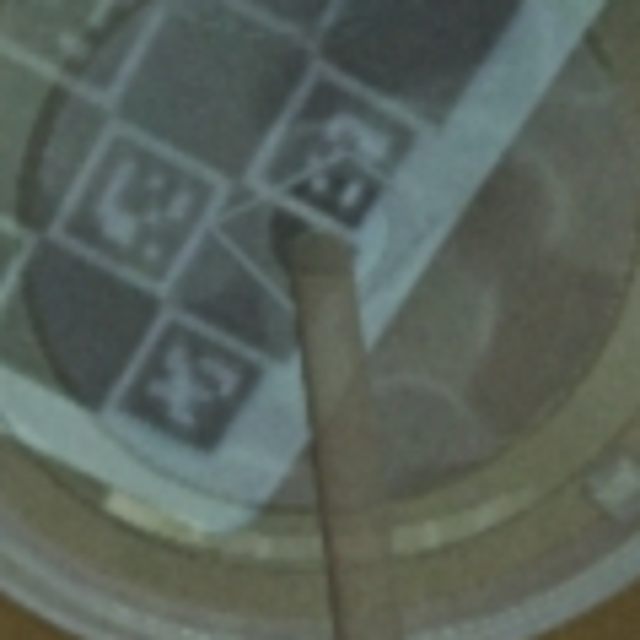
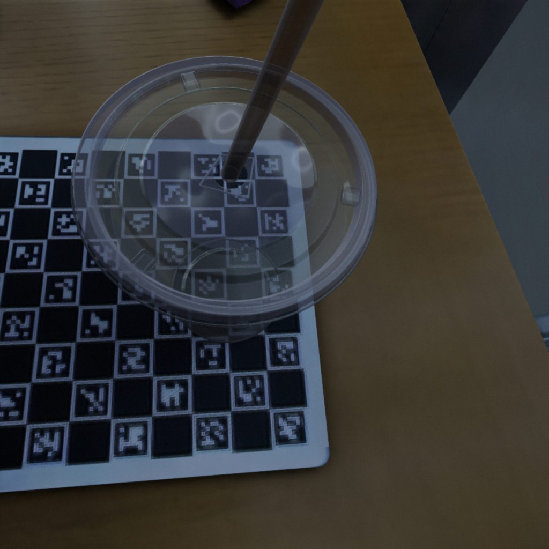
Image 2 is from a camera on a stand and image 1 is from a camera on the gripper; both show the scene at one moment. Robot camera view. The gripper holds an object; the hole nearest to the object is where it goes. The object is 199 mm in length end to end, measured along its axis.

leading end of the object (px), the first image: (319, 254)
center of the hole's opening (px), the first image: (317, 249)
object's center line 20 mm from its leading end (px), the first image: (339, 404)
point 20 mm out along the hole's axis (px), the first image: (330, 356)
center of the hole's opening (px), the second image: (229, 177)
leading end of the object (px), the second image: (229, 174)
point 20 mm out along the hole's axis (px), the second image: (231, 137)
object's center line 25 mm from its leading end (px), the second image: (246, 136)
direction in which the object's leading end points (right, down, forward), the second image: [-0.27, 0.21, 0.94]
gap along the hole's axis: 1.3 mm
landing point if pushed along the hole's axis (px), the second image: (229, 176)
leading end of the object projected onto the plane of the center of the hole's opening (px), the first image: (318, 247)

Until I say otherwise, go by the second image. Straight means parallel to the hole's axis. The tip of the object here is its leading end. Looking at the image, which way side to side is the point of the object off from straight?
Left

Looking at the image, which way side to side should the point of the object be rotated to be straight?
Right

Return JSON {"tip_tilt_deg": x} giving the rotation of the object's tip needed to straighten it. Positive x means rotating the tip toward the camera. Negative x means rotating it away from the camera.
{"tip_tilt_deg": 9}

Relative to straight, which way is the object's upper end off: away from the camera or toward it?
Its upper end is off toward the camera.

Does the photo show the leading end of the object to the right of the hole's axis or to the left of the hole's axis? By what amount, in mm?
0.1 mm left
